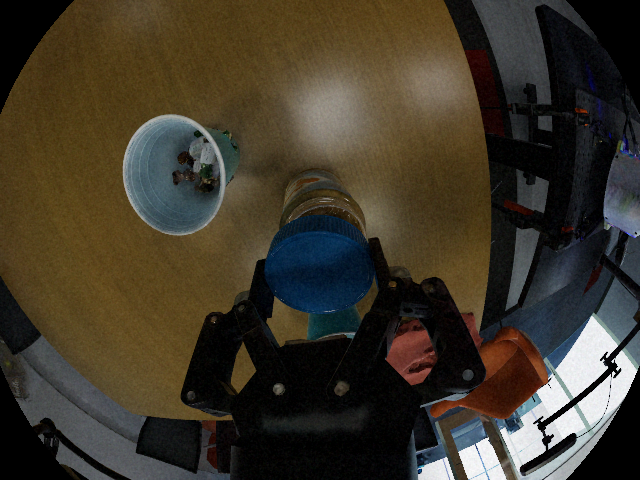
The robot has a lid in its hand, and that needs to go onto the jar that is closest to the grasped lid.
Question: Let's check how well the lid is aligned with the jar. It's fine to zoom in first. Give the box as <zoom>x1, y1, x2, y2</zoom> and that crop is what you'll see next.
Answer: <zoom>210, 140, 400, 330</zoom>
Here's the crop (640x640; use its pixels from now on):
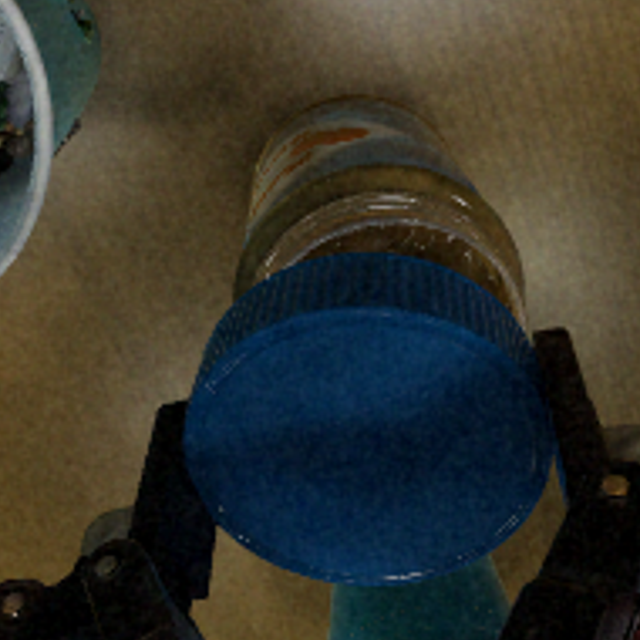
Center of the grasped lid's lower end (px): [369, 406]
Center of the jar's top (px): [390, 350]
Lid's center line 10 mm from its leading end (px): [367, 436]
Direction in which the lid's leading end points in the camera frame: [0.02, -0.54, 0.84]
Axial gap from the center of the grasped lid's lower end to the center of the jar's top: 18.2 mm
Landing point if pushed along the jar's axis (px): [362, 363]
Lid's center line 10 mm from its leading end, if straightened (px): [373, 433]

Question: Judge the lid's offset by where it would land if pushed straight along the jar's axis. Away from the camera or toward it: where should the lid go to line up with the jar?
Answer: Toward it

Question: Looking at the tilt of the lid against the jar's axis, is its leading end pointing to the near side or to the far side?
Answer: Near side

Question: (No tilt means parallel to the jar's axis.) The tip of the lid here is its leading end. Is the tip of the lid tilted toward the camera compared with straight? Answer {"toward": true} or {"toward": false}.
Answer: {"toward": true}

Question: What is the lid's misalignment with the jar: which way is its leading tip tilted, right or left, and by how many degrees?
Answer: Right, 6.8 degrees

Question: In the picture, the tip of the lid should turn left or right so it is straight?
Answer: left
